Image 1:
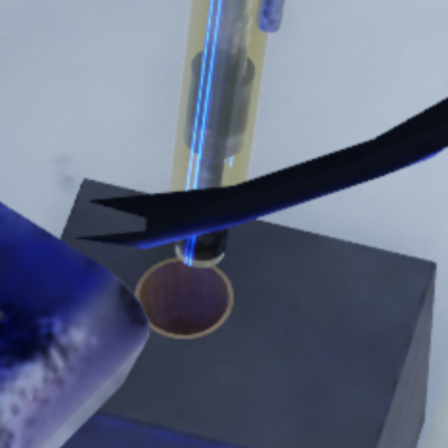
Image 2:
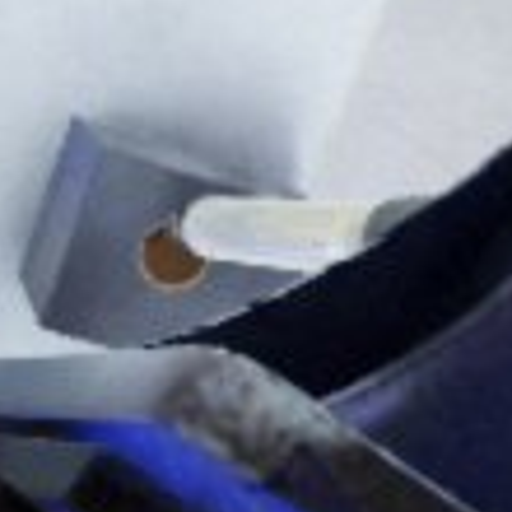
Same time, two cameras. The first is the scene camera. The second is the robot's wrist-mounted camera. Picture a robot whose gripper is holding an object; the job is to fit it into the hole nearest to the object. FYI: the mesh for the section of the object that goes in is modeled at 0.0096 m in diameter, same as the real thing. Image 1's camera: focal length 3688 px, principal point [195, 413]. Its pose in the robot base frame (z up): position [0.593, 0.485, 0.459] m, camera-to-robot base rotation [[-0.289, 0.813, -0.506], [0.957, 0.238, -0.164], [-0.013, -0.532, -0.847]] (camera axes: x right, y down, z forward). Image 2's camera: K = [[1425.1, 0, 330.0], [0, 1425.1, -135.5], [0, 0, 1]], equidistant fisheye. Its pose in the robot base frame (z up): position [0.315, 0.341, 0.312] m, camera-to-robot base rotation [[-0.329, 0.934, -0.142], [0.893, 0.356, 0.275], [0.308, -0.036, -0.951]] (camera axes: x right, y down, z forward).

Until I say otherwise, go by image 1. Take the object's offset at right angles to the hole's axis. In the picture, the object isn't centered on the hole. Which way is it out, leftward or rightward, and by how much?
Rightward, 2.1 mm

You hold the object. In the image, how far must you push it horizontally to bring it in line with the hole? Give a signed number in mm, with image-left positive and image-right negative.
+2.1 mm

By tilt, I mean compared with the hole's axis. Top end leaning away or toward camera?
away

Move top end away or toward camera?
toward

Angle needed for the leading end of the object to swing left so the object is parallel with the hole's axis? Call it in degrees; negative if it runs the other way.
-6

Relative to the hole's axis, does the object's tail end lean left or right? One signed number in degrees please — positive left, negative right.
-6

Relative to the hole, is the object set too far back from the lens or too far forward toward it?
Too far back from the lens, 5.6 mm.

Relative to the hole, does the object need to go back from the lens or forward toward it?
Forward toward the lens, 5.6 mm.
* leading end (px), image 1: [199, 250]
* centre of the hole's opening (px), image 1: [184, 297]
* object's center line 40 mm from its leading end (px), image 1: [231, 7]
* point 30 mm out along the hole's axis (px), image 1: [180, 153]
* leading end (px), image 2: [189, 225]
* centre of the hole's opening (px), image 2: [173, 255]
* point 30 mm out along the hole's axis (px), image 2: [214, 300]
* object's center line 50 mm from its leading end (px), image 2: [307, 235]
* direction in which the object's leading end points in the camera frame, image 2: [-0.41, 0.21, 0.89]
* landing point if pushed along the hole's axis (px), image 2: [186, 223]
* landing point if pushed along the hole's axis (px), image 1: [199, 259]

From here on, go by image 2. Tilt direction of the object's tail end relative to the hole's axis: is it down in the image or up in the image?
up
